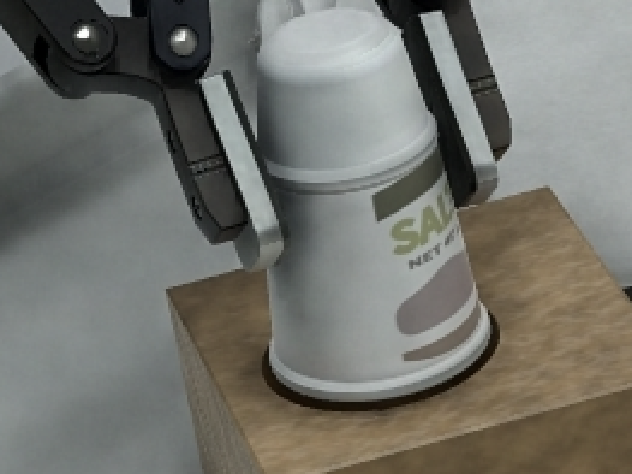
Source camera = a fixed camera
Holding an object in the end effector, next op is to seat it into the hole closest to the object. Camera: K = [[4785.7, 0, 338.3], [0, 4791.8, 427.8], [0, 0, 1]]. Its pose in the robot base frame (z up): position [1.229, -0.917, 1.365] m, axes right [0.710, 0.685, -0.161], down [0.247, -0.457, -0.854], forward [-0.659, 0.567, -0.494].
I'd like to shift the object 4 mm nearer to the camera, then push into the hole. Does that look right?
No. That move goes the wrong way. Move the object 4 mm further from the camera. Then push it straight in.
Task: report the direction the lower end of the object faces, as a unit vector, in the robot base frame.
[0.00, -0.01, -1.00]
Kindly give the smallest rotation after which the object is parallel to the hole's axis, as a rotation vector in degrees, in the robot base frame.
[0, 0, 0]
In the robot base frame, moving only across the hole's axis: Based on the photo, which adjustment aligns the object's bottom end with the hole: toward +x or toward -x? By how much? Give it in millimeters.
-x, 3 mm
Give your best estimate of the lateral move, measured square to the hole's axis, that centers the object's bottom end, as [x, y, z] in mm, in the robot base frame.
[-3.4, 2.8, 0.0]
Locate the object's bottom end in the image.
[380, 346]
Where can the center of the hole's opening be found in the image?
[380, 349]
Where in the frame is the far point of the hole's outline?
[370, 293]
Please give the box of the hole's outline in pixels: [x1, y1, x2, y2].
[261, 289, 499, 411]
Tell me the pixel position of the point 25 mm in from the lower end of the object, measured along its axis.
[362, 239]
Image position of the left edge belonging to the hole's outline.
[261, 371]
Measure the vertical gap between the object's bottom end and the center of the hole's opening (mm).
3 mm
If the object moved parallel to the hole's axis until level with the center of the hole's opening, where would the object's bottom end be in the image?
[383, 359]
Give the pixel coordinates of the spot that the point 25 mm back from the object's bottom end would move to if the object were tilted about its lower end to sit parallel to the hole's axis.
[361, 239]
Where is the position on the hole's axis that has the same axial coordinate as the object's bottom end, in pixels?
[378, 336]
